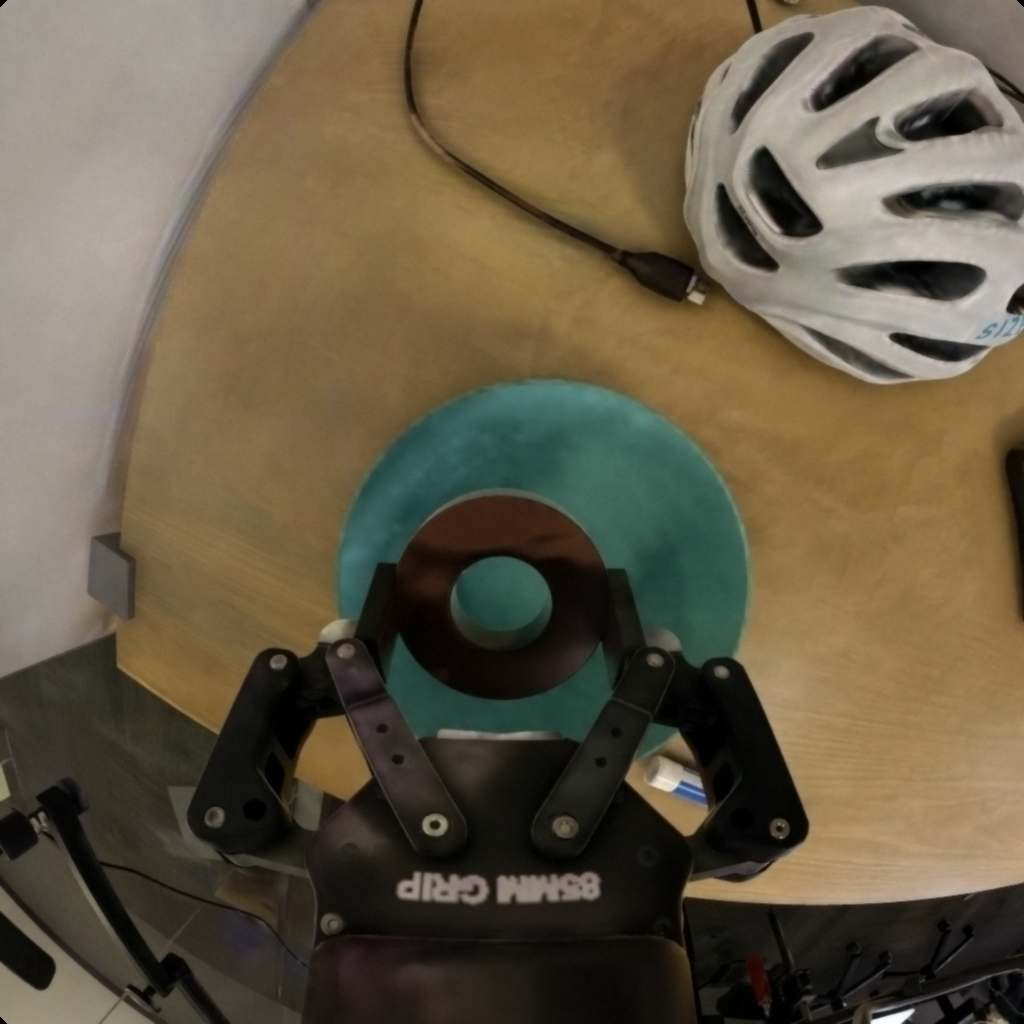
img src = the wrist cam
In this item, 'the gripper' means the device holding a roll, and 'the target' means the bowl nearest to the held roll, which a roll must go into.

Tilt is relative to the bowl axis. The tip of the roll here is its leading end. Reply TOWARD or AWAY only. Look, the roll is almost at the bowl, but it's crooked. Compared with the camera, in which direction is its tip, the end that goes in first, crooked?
TOWARD
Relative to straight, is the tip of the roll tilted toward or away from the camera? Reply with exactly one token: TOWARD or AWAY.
TOWARD
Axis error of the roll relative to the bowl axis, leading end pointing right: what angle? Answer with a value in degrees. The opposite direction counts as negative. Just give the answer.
-8
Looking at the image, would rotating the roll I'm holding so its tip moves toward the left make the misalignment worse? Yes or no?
Yes
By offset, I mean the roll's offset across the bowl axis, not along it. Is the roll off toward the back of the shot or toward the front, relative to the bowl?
Toward the front
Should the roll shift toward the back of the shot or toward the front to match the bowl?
Toward the back
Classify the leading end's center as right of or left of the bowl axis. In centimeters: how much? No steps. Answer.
1.5 cm left
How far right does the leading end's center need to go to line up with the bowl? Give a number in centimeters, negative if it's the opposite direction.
+1.5
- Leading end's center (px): [501, 588]
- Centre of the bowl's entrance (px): [538, 602]
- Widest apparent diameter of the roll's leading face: 199 px
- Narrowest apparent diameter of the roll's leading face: 187 px
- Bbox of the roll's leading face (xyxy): [402, 488, 601, 675]
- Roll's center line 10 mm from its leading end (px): [501, 597]
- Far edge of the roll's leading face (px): [470, 671]
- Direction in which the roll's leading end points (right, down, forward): [-0.01, -0.18, 0.98]
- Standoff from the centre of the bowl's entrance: 0.8 cm
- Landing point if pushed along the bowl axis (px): [504, 582]
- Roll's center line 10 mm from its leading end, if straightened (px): [497, 595]
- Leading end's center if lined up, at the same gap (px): [536, 608]
